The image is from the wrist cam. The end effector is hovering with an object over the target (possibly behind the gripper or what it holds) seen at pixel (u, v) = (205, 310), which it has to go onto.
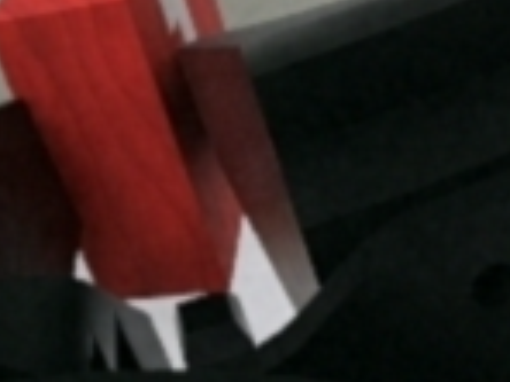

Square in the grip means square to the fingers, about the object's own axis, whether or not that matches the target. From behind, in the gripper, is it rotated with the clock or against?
with

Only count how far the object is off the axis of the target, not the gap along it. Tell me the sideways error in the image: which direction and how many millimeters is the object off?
Right, 2.9 mm

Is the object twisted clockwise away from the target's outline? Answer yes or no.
Yes

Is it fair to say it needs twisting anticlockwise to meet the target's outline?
Yes
